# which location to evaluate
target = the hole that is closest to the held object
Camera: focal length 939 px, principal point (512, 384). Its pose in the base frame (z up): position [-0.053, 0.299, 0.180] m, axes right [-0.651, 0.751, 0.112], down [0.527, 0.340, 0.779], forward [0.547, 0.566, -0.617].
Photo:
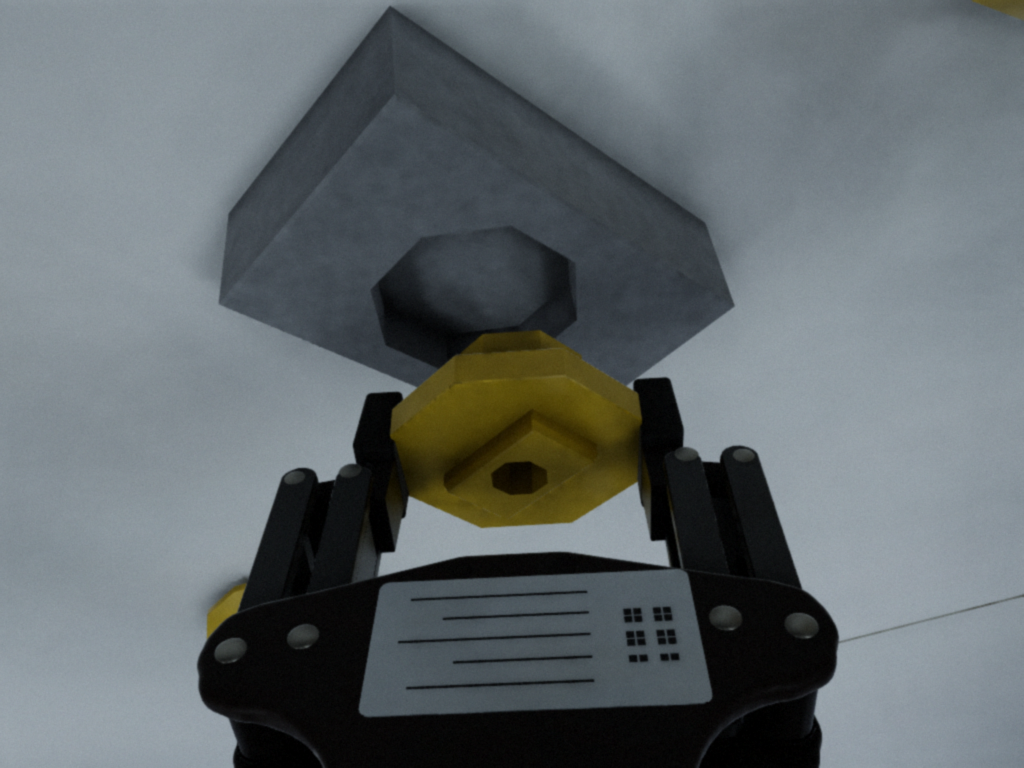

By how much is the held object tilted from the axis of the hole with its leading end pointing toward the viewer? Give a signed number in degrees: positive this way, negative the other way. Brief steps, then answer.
If it were straight, the held object would be seen about 52° from end-on
It's seen about 48° from end-on
Its back end leans 52 - 48 = 4° toward the viewer, so its leading end points away from the viewer
Final answer: -4

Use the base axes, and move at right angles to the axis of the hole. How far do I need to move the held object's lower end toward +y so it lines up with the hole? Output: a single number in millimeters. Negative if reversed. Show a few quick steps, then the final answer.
Move to the right ≈ -6.4 mm, along [-0.71, 0.70, 0.00]
Move away from the viewer ≈ 2.3 mm, along [0.70, 0.71, 0.00]
y: -6.4 × 0.7 + 2.3 × 0.71 = -2.8 mm
Final answer: -2.8

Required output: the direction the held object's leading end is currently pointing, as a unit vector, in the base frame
[-0.02, 0.10, -0.99]

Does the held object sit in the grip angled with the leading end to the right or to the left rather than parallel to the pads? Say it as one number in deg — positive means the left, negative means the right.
1

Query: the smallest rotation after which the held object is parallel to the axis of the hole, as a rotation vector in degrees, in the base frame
[-6, -1, 0]

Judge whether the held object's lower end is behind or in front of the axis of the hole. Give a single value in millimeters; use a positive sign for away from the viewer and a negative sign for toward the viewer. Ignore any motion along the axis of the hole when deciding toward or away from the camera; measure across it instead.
-2.3

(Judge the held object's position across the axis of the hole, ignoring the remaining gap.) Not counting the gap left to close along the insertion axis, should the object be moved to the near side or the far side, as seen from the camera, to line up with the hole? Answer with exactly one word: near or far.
far

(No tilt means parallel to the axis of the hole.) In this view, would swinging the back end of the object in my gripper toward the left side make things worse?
Yes

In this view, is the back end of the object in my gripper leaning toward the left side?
Yes

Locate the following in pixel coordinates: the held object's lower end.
(516, 377)

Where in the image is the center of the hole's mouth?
(477, 305)

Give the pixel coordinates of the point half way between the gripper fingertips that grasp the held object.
(519, 426)

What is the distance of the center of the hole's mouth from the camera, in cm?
21.8 cm

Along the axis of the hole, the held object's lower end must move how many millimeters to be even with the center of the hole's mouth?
24.4 mm

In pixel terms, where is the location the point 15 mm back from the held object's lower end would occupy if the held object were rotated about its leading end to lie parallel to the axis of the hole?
(524, 434)

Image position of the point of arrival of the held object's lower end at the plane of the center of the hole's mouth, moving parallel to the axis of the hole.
(504, 294)
